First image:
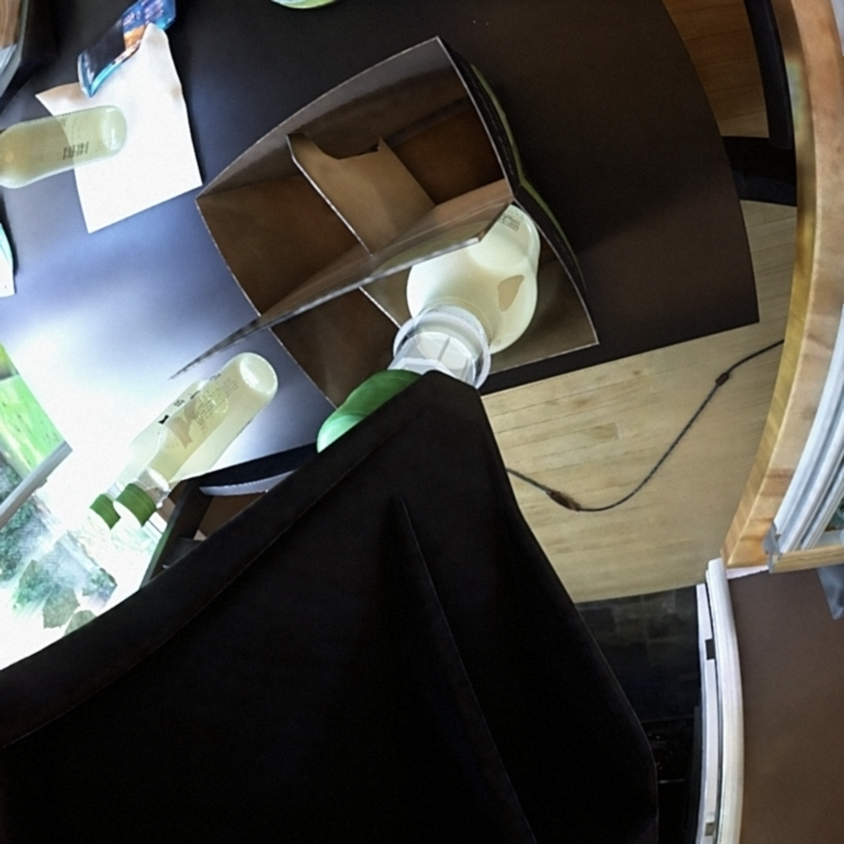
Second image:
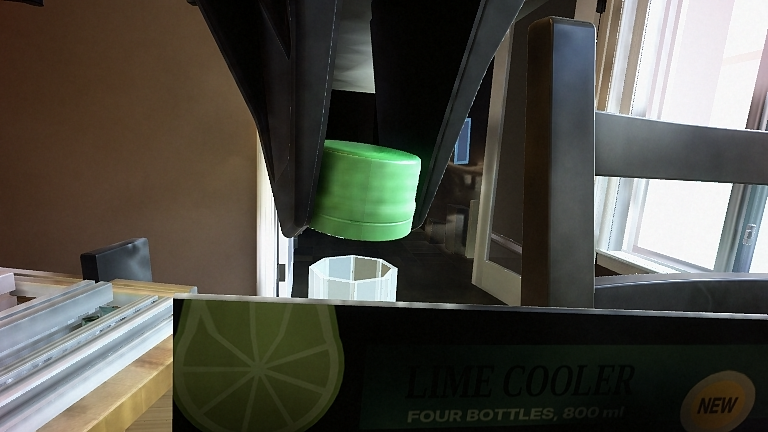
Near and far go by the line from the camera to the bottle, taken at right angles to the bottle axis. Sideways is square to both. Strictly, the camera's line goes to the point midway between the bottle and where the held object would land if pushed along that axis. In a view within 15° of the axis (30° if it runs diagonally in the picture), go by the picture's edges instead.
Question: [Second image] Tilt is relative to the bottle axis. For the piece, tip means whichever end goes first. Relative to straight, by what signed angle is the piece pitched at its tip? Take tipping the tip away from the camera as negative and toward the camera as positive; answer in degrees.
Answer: -6.2°
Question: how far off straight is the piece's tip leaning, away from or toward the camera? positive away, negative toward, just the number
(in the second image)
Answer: +6.2°
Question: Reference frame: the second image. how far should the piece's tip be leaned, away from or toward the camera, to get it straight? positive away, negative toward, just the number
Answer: -6.2°
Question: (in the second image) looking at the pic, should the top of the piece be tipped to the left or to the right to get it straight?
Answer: left
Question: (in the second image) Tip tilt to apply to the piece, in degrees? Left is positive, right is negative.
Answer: -5.3°
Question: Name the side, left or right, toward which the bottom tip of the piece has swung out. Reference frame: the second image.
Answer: left
